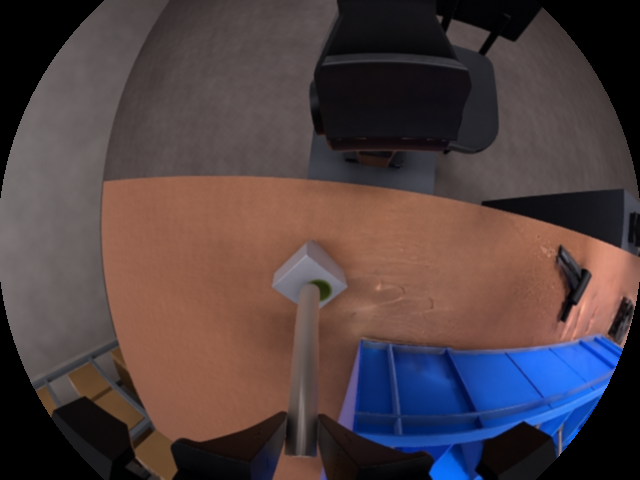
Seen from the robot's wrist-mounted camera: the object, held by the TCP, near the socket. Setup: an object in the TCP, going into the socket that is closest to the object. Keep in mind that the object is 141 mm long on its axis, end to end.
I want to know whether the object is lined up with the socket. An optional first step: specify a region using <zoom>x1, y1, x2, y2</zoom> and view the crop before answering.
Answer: <zoom>250, 250, 360, 360</zoom>
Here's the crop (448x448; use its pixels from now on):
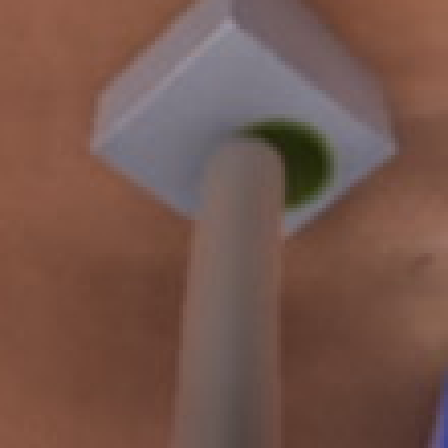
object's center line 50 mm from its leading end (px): (233, 347)

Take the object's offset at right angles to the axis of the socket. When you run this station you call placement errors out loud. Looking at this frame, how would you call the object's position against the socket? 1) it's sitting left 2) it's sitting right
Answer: 1

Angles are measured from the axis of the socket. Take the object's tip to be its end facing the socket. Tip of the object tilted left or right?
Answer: Right

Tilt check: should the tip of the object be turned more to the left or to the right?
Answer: left

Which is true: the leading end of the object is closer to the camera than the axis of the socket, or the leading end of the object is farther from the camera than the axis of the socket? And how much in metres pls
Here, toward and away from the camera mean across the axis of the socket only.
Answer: closer, 0.0084 m
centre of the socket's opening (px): (277, 167)
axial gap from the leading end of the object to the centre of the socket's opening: 0.0076 m

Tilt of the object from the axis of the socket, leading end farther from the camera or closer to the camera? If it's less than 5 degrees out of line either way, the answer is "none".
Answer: closer

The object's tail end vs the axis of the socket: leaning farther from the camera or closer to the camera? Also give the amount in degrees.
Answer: farther, 6 degrees
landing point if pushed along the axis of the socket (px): (243, 141)
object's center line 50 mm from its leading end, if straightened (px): (253, 329)
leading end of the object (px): (244, 161)
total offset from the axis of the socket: 0.0113 m
